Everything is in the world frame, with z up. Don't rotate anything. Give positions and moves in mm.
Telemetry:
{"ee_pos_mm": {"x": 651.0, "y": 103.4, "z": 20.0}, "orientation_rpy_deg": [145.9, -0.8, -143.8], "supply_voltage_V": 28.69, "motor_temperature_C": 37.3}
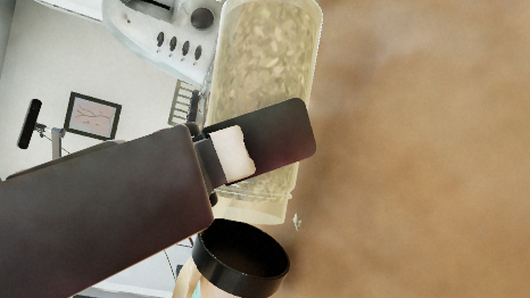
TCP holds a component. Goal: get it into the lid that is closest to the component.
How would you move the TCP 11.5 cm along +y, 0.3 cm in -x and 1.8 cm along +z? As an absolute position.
{"x": 648.0, "y": 218.4, "z": 38.0}
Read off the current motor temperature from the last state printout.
37.3 C
